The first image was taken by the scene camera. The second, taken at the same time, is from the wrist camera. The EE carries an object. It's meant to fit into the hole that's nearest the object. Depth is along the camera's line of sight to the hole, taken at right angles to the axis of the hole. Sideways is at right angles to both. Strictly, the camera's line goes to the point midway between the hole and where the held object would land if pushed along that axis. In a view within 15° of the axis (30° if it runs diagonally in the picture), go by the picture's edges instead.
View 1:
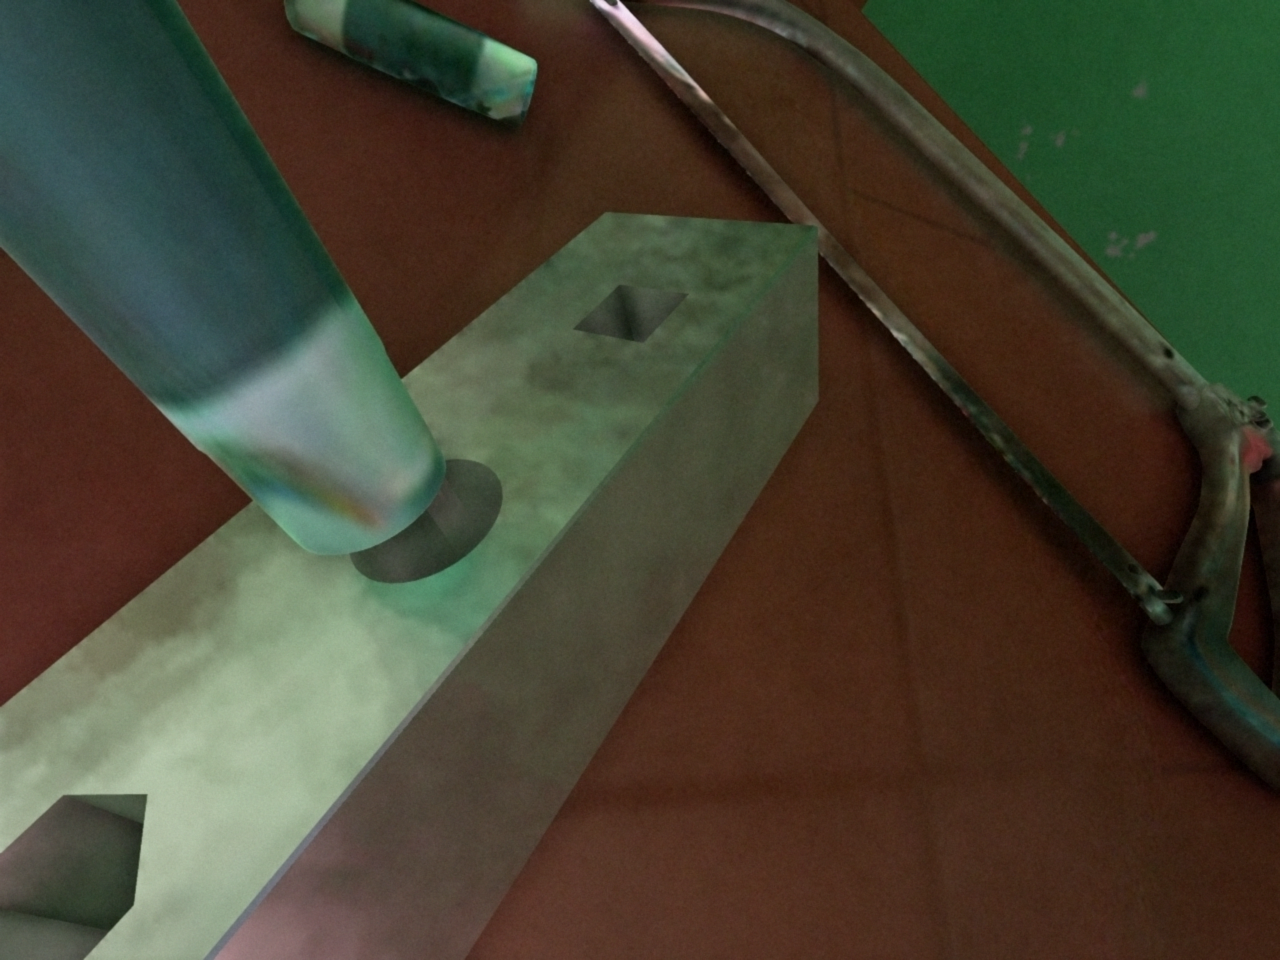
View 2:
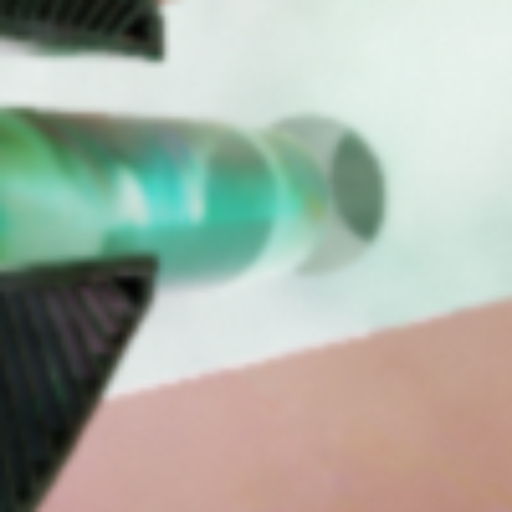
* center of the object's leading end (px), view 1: (374, 496)
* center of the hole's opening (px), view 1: (426, 515)
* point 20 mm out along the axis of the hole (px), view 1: (346, 404)
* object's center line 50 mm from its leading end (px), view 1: (1, 10)
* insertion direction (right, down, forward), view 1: [0.21, 0.68, 0.70]
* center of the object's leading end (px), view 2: (262, 202)
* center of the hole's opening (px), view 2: (309, 195)
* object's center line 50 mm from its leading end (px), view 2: (100, 209)
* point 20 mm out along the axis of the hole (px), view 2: (255, 204)
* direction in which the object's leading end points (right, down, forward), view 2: [0.16, 0.07, 0.99]
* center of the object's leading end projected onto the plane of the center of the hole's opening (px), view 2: (283, 199)
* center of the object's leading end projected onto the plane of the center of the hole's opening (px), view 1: (404, 535)
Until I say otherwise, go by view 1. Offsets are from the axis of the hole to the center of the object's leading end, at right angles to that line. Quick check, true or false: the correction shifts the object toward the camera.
False
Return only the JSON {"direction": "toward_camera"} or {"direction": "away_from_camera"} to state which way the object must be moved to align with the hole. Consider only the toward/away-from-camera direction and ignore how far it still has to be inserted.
{"direction": "away_from_camera"}
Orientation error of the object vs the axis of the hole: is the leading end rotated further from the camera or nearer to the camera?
nearer
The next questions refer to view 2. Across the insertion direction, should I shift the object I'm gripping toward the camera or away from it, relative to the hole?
I should shift it toward the camera.
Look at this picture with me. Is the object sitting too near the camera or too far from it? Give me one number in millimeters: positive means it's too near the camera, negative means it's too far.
-3.8 mm
